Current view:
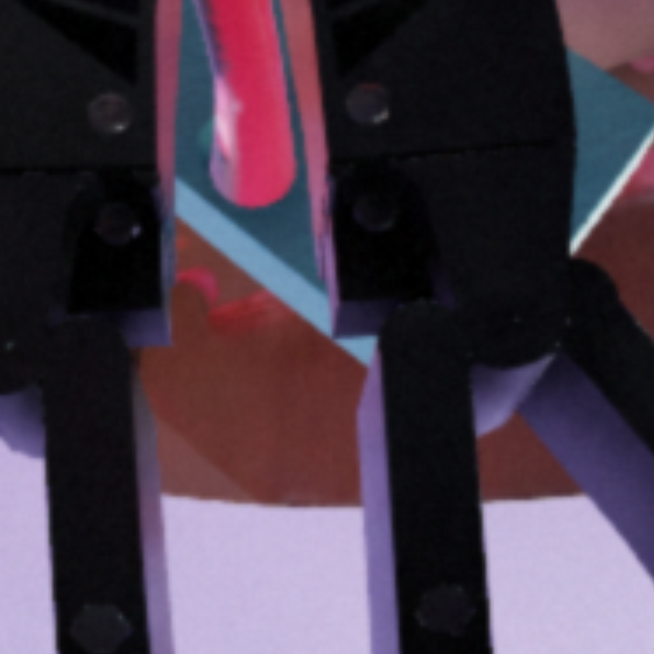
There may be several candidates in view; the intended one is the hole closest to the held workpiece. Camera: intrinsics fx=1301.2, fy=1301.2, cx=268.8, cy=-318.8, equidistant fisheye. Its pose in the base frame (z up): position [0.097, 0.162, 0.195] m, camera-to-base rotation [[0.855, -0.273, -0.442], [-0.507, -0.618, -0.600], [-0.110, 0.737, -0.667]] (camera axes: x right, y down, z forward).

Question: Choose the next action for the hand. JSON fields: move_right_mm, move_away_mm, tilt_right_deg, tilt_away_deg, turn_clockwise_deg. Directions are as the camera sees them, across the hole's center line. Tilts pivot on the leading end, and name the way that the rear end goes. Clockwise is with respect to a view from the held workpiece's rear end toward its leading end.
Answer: {"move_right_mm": -1.5, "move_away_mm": 9.5, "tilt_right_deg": 0, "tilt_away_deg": 0, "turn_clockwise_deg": 0}
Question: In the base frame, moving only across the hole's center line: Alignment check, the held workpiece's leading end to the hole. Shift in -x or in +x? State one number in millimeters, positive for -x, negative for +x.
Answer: 3.3
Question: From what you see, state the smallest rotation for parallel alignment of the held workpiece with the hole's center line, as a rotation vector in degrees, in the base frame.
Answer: [0, 0, 0]
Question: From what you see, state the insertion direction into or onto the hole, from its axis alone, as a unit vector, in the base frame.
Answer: [-0.48, -0.88, 0.00]
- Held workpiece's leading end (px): [253, 168]
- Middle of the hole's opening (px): [242, 146]
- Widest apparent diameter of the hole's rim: 89 px
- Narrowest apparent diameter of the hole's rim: 80 px
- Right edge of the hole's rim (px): [286, 139]
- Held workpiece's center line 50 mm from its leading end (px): [240, 60]
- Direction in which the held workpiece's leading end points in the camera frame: [0.03, 0.67, 0.74]
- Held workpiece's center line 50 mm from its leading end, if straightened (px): [238, 59]
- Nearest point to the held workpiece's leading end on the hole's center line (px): [239, 126]
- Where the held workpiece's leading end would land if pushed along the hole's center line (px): [255, 187]
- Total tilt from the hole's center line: 1 deg
